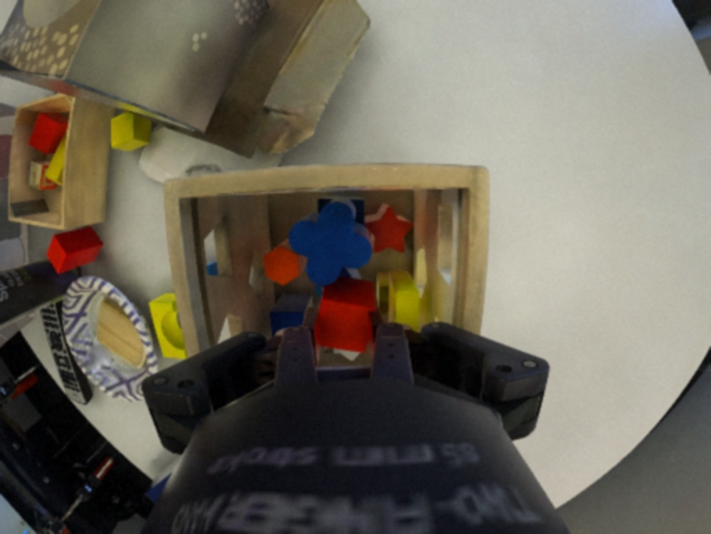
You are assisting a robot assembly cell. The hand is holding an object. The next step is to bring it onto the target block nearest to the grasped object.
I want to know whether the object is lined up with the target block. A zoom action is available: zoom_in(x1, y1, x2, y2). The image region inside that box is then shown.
zoom_in(280, 210, 420, 350)
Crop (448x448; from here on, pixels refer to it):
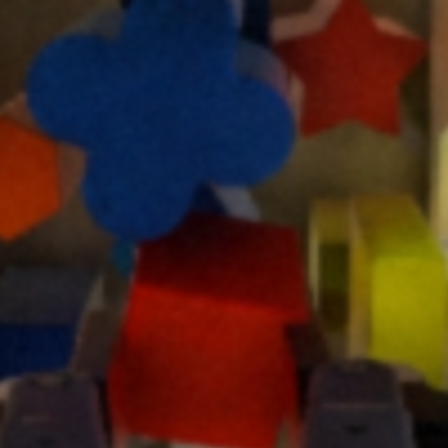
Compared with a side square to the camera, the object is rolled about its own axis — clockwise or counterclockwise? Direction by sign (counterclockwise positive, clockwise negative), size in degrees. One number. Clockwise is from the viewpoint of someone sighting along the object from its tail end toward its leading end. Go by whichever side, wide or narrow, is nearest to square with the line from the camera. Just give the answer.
-11.8
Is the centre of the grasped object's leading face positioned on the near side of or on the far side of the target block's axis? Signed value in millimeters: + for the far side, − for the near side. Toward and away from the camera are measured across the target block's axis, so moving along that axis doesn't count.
-6
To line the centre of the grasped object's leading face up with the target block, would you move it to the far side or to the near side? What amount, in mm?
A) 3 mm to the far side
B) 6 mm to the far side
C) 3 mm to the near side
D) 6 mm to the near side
B
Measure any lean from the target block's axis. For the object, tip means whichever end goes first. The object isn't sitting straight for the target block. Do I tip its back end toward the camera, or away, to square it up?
Toward
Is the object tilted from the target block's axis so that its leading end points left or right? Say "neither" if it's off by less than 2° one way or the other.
Left
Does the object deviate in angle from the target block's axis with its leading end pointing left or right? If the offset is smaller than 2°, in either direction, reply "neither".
Left
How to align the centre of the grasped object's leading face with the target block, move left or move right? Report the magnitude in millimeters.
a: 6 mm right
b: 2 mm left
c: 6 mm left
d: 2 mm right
c
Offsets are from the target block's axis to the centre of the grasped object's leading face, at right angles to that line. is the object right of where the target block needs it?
yes
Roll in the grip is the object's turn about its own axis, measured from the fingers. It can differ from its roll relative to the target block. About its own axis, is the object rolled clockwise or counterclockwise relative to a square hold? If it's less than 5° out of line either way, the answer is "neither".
Clockwise
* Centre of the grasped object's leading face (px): (207, 283)
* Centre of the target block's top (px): (184, 259)
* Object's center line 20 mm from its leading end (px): (209, 333)
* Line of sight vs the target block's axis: 18.5°
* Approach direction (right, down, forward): [0.02, -0.24, 0.97]
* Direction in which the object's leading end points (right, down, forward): [-0.04, -0.35, 0.94]
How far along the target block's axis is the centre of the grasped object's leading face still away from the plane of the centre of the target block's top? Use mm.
Hard to tell from this far: probably 24 to 48 mm. A closer look would settle it.
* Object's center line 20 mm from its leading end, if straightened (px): (202, 321)
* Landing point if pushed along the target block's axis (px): (214, 239)
